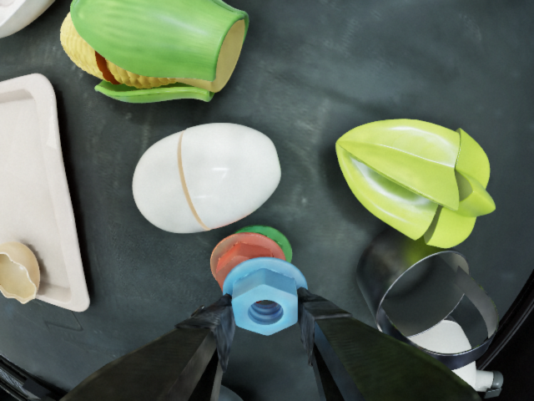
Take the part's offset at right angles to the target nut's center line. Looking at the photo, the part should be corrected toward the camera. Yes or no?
Yes
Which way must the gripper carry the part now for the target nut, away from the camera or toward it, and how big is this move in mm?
Toward the camera, 2.2 mm.
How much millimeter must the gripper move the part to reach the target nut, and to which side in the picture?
7.4 mm to the left
